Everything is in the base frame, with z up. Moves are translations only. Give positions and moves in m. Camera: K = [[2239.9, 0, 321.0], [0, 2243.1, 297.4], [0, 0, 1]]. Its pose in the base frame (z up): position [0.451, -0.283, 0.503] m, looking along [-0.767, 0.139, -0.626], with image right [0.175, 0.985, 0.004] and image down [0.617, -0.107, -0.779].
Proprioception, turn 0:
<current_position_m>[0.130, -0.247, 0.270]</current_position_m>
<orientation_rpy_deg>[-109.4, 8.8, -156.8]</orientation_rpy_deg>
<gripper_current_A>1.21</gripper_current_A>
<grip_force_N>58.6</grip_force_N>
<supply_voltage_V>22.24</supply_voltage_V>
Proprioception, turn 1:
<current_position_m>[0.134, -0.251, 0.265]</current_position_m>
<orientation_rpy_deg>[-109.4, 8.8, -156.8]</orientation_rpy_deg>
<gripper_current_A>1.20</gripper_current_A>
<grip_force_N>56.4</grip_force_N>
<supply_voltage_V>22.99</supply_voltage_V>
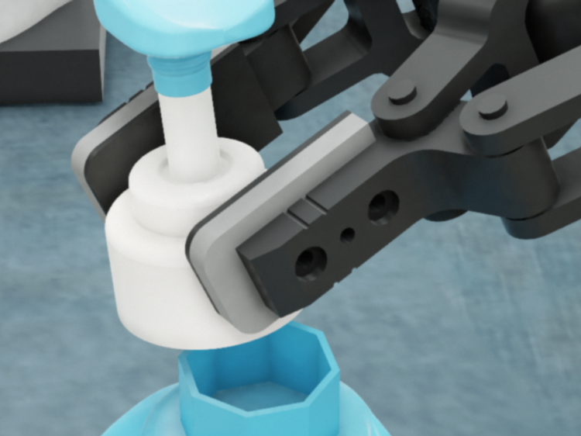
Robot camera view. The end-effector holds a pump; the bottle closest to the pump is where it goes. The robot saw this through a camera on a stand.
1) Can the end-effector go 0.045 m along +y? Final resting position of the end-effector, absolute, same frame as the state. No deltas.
[0.134, -0.206, 0.265]
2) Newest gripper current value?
1.20 A
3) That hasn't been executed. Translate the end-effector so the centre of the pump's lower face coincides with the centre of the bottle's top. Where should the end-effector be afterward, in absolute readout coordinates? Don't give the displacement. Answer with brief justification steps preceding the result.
Now at [0.134, -0.251, 0.265]
Move by [0.005, 0.007, -0.013]
x: 0.134 + 0.005 = 0.139
y: -0.251 + 0.007 = -0.244
z: 0.265 - 0.013 = 0.252
=> [0.139, -0.244, 0.252]
